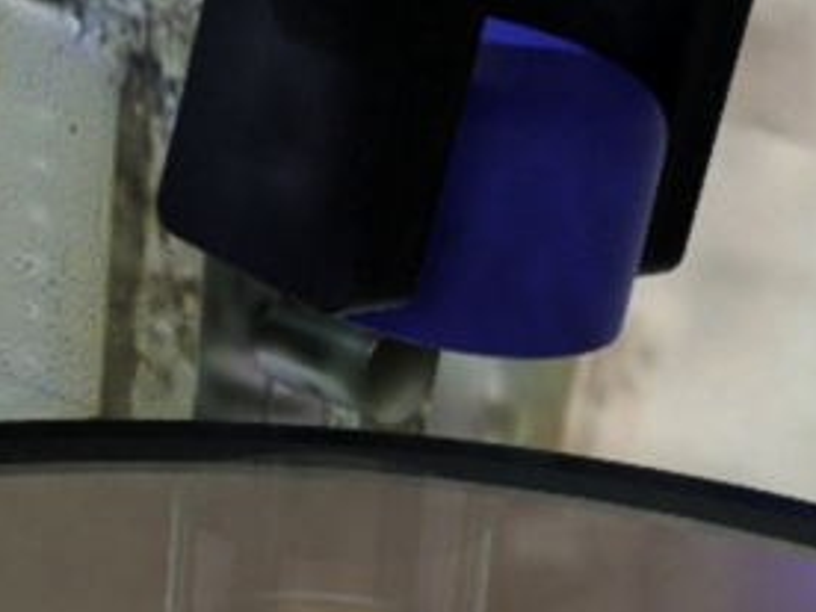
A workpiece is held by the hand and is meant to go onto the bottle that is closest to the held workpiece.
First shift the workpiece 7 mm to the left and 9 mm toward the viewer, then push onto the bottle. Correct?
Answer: No. Swing the workpiece's top 8° to the left and 4° away from the viewer, pivoting on its leading end. Then make that move, and slide it straight on.
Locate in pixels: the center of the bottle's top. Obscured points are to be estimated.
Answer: (333, 505)
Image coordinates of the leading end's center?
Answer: (434, 285)
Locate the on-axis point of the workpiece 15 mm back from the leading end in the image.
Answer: (476, 111)
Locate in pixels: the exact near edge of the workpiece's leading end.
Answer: (430, 349)
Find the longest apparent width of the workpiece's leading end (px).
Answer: 384
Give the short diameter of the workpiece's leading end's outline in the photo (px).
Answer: 119
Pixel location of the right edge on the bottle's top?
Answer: (493, 518)
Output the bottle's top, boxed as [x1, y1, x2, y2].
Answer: [174, 453, 491, 563]
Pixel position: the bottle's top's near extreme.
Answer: (325, 562)
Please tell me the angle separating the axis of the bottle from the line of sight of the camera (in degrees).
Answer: 70
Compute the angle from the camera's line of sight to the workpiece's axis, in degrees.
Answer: 72
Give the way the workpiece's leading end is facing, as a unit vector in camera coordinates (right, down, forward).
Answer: [-0.22, 0.92, 0.32]
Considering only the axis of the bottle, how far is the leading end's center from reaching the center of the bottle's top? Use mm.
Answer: 16 mm
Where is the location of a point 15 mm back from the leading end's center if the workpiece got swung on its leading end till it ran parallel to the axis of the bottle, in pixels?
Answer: (451, 104)
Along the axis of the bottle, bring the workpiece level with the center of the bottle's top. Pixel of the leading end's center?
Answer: (417, 473)
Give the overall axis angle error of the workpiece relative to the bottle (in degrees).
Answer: 9
